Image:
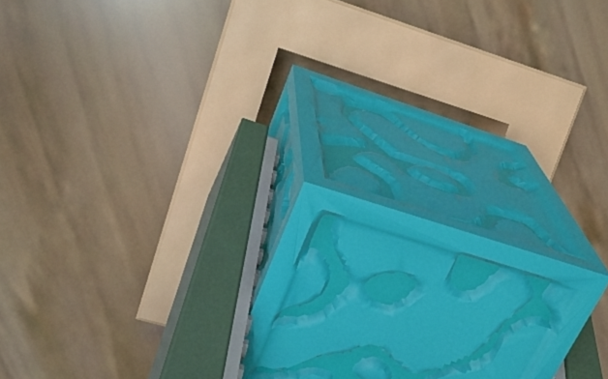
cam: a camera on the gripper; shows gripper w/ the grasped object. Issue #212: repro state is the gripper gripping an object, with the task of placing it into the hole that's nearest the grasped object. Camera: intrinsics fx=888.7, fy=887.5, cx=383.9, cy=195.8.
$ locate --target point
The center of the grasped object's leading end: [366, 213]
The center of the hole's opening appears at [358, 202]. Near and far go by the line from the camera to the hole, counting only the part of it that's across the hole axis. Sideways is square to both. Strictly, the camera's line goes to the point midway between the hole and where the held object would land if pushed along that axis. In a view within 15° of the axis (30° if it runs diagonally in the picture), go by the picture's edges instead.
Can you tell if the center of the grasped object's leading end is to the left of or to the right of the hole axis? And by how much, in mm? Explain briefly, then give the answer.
Leading end at [366, 213], hole at [358, 202]
Gap along the axis ≈ 11.3 mm
Pushed straight in, it lands at [359, 201]
Its miss has a component of 1.9 px right
Scale that way ≈ 4.59 px/mm
Offset = 1.9 / 4.59 = 0.4 mm
=> right, 0.4 mm
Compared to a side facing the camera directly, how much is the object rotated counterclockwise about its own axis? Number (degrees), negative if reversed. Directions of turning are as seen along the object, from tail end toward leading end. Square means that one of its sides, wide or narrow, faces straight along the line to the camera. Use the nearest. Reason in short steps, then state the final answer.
Across its leading end, its midline runs from [249, 177] to [474, 246]
Square to the camera, that would run from [247, 240] to [484, 187]
So it's rolled about 33° clockwise
=> -33
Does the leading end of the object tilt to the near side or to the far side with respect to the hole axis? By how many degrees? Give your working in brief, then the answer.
If it were straight, the object would be seen about 16° from end-on
It's seen about 29° from end-on
Its tail end leans 29 - 16 = 13° to the far side, so its leading end points to the near side
=> near side, 13°
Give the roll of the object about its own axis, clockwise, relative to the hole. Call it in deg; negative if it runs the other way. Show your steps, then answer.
Across its leading end, its midline runs from [249, 177] to [474, 246]
Matched to the hole, that would run from [248, 181] to [475, 244]
So it's rolled about 2° clockwise
=> 2
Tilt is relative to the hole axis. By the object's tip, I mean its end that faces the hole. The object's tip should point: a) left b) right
a
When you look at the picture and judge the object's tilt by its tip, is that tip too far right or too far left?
The tip is too far right.
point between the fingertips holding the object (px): [391, 211]
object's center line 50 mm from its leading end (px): [399, 364]
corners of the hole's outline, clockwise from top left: [278, 47], [509, 124], [430, 341], [205, 280]
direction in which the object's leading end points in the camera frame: [-0.12, -0.45, 0.88]
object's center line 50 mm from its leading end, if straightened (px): [408, 294]
